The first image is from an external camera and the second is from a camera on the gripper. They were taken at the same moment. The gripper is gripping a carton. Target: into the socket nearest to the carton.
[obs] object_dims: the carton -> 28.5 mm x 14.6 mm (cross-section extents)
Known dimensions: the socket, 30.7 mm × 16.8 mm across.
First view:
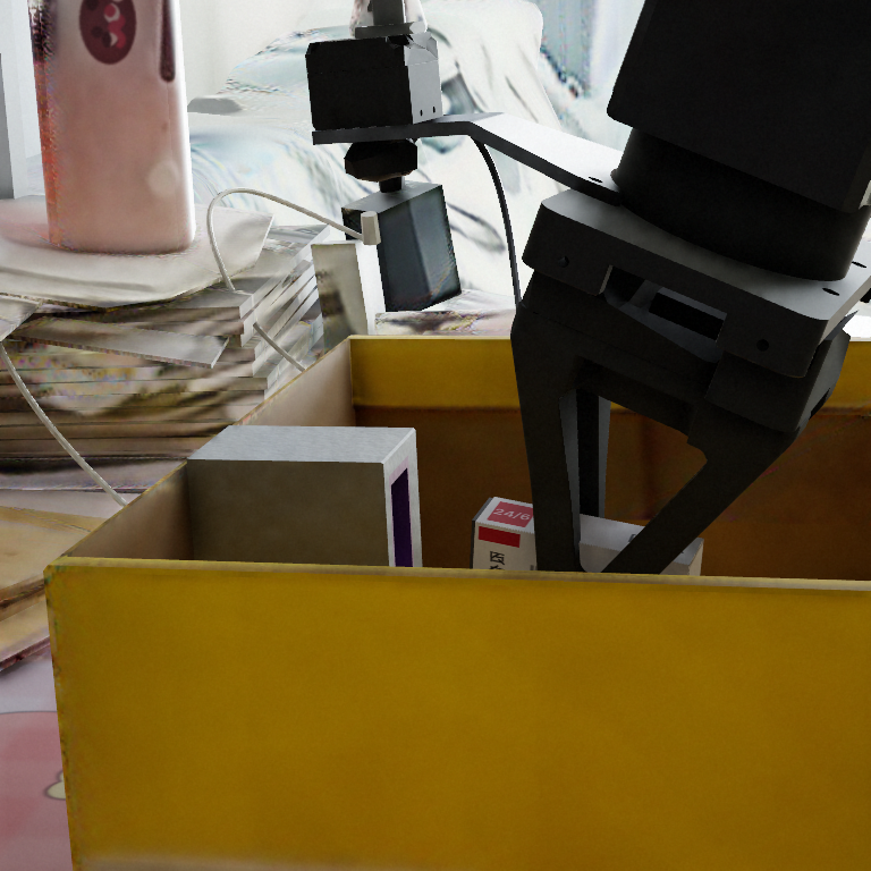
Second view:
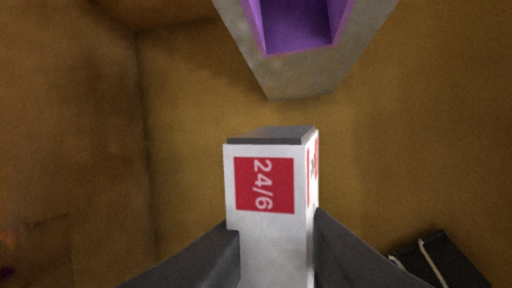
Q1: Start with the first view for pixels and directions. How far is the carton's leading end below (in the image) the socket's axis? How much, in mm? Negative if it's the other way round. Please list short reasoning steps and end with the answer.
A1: Leading end at (477, 559), socket at (402, 535)
Gap along the axis ≈ 20.6 mm
Pushed straight in, it lands at (396, 557)
Its miss has a component of 22.3 px down in the image
Scale that way ≈ 4.03 px/mm
Offset = 22.3 / 4.03 = 5.5 mm
Final answer: 5.5

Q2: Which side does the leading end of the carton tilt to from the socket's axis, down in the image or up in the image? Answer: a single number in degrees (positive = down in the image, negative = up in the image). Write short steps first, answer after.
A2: Leading end at (477, 559)
10 mm back along its center line: (516, 567)
If it were straight, that would be at (518, 560)
The difference has a component of 7.0 px down in the image
At about 4.11 px/mm, that's 7.0 / 4.11 = 1.7 mm
Its tail end leans asin(1.7 / 10) = 10° that way, so its leading end points up in the image
Final answer: -10

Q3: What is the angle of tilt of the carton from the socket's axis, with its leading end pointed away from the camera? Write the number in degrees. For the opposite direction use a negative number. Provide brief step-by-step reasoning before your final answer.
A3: If it were straight, the carton would be seen about 78° from end-on
It's seen about 75° from end-on
Its tail end leans 78 - 75 = 3° towards the camera, so its leading end points away from the camera
Final answer: 3

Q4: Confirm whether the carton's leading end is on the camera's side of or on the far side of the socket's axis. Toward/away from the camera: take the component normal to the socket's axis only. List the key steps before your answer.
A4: The first view: leading end at (477, 559), socket at (402, 535)
The second view: leading end at (279, 130), socket at (299, 24)
Let g be the gap along the axis, d the offset away from the first view's camera, and s the offset downward in the first view
s ≈ 5.5 mm
In the first view it looks 18.6 mm out along the axis: 0.97 g + 0.25 d = 18.6
In the second view it looks -7.1 mm across the axis (right is positive): 0.93 d - 0.37 s = -7.1
Solving: g = 20.6 mm, d = -5.4 mm
Final answer: Camera's side

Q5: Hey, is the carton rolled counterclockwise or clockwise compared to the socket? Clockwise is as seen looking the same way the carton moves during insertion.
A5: Counterclockwise

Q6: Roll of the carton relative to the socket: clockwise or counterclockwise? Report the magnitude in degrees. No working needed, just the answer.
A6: Counterclockwise, 9 degrees

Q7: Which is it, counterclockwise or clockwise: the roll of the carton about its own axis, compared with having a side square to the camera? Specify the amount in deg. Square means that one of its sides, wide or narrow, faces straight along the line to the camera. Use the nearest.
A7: Counterclockwise, 30 degrees

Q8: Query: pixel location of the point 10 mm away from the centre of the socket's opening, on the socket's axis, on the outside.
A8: (441, 536)

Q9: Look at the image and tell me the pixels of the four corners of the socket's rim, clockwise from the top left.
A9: (407, 466), (413, 582), (397, 604), (390, 485)

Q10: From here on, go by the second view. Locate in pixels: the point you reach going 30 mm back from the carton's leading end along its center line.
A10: (282, 260)

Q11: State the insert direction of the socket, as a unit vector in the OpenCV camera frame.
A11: [-0.12, -0.99, 0.02]

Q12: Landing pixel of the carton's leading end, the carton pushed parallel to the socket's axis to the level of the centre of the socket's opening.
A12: (267, 36)
